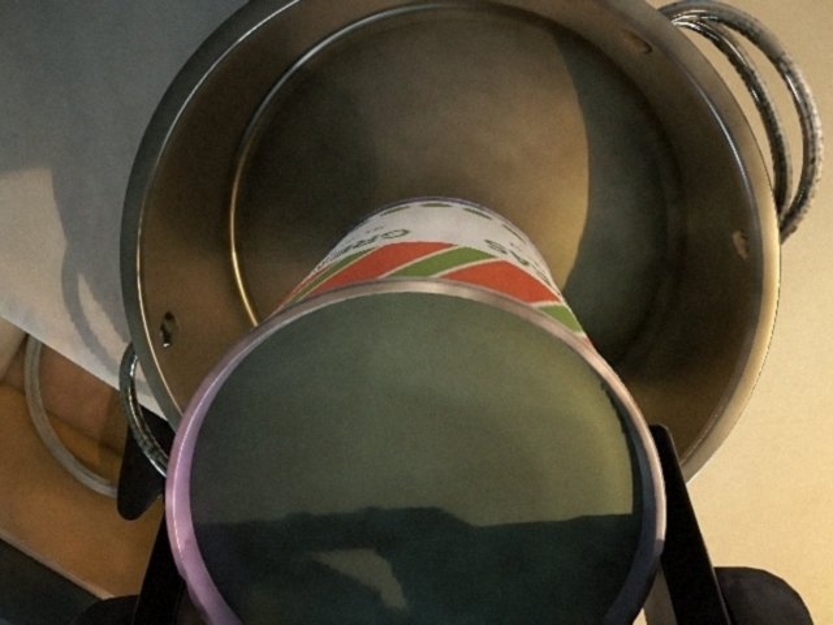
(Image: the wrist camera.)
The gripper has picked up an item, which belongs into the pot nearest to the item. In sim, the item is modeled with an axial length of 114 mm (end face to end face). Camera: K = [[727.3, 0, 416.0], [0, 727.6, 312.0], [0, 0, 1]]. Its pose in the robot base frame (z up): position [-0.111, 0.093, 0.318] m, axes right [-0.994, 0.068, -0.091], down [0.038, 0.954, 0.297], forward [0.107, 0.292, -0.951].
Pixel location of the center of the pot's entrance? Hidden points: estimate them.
[438, 301]
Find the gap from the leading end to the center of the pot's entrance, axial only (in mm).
24.3 mm
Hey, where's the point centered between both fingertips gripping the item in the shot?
[422, 432]
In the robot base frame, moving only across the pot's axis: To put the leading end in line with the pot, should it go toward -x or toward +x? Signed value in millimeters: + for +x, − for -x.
-0.1
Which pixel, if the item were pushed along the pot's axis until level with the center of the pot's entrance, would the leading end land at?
[438, 299]
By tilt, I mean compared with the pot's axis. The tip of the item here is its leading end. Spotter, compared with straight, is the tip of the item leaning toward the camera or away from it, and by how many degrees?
Away from the camera, 3°
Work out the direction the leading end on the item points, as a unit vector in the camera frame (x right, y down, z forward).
[0.05, -0.25, 0.97]
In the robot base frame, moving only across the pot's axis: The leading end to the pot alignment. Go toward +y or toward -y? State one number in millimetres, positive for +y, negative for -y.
0.6
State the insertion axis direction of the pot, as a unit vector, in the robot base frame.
[0.00, 0.00, -1.00]
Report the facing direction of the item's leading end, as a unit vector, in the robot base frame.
[0.04, 0.04, -1.00]
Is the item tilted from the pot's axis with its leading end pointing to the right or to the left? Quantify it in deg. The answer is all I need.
Left, 2°
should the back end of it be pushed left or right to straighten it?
left
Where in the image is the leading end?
[433, 322]
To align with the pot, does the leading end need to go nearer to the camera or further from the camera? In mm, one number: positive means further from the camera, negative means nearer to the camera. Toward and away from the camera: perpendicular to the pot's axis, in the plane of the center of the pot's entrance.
0.5
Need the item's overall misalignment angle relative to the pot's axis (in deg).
3°
